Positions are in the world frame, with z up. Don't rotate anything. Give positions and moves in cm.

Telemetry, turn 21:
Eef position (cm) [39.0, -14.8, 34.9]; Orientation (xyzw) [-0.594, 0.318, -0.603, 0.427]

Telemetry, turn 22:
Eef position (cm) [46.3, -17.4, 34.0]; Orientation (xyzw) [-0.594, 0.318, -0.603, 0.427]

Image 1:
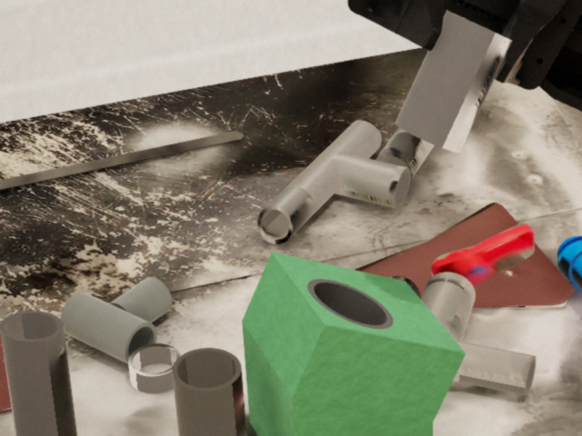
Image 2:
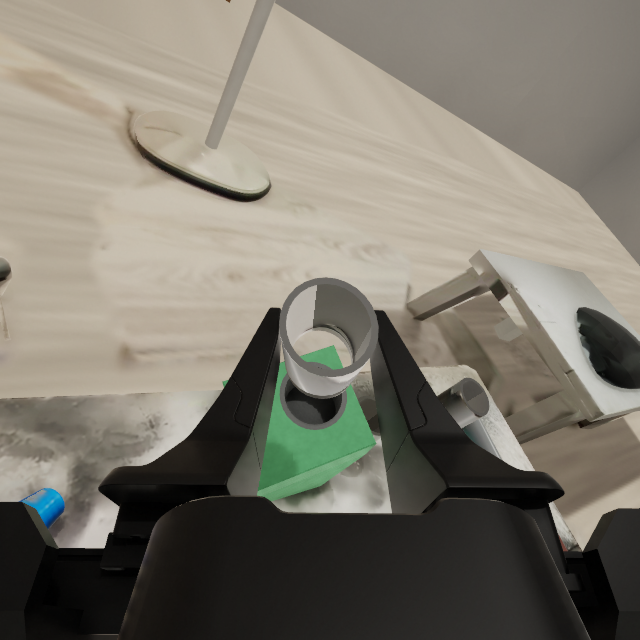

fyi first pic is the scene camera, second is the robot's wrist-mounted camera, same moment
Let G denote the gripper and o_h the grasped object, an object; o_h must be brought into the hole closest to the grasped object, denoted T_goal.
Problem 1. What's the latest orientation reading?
[-0.594, 0.318, -0.603, 0.427]
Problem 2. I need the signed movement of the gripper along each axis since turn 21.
[7.3, -2.6, -0.9]
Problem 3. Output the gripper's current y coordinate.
-17.4 cm
